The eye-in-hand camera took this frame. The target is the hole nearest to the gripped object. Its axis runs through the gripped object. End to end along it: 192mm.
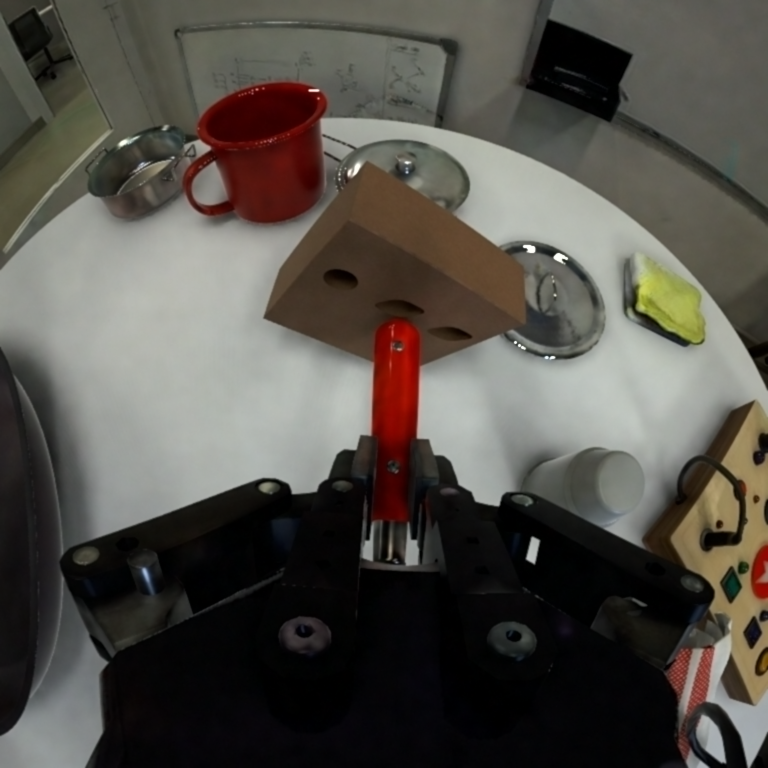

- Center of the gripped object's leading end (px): x=398, y=321
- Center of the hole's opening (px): x=399, y=308
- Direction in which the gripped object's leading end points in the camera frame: [0.05, -0.89, 0.45]
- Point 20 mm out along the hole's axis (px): x=393, y=350
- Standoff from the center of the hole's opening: 0.0014 m
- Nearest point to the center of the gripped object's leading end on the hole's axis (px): x=399, y=311
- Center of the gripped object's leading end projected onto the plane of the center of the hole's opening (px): x=398, y=318
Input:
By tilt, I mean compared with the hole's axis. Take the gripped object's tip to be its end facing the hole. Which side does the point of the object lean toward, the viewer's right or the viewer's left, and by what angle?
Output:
The viewer's left, 5°
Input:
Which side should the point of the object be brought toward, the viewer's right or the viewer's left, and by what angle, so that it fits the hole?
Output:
The viewer's right, 5°
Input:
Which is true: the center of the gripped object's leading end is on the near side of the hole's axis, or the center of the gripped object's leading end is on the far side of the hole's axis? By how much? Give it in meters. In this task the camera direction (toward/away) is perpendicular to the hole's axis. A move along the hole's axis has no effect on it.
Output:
0.0088 m to the far side
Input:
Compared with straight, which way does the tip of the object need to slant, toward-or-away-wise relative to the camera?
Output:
Toward the camera
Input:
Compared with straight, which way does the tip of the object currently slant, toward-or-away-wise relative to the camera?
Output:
Away from the camera
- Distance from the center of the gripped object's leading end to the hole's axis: 0.0088 m
